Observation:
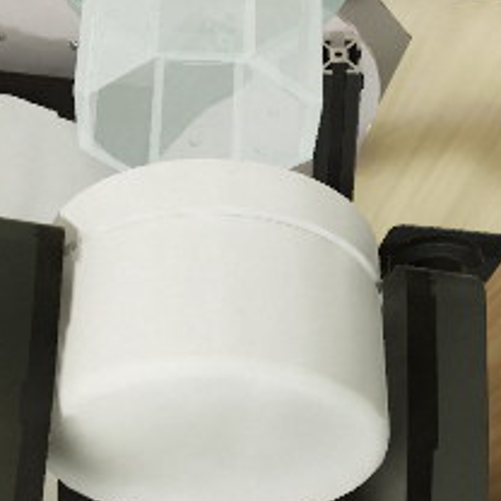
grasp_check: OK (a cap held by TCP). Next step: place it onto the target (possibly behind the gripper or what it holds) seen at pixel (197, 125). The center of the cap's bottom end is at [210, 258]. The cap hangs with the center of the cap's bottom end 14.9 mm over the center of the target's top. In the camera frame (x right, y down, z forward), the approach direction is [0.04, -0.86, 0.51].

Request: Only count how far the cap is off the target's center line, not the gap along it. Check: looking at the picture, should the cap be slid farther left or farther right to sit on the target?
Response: Farther left
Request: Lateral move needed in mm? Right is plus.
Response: -1.8 mm
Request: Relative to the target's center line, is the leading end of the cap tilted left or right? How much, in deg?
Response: 0 degrees
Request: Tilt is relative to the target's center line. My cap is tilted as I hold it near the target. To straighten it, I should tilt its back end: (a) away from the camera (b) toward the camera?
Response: a
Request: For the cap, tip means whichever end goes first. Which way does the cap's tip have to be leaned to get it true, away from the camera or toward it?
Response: Toward
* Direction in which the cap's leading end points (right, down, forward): [0.03, -0.81, 0.58]
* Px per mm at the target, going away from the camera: 5.7
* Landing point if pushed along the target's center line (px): [215, 127]
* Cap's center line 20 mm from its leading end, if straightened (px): [204, 461]
